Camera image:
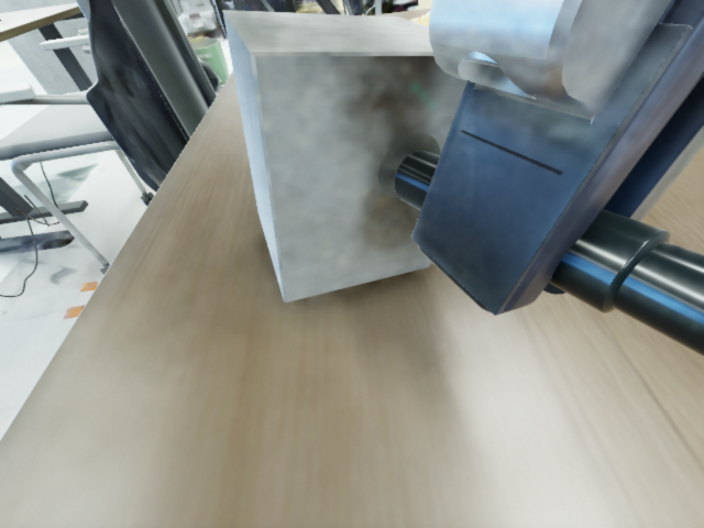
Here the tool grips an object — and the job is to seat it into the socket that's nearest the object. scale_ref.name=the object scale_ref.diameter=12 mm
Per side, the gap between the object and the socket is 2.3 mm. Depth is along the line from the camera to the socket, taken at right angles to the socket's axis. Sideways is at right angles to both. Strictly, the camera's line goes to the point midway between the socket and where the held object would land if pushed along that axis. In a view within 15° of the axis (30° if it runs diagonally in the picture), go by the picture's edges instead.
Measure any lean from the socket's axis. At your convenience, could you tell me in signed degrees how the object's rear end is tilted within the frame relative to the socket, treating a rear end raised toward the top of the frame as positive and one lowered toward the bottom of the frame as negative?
+13°

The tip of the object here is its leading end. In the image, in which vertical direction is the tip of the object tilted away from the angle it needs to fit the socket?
Down
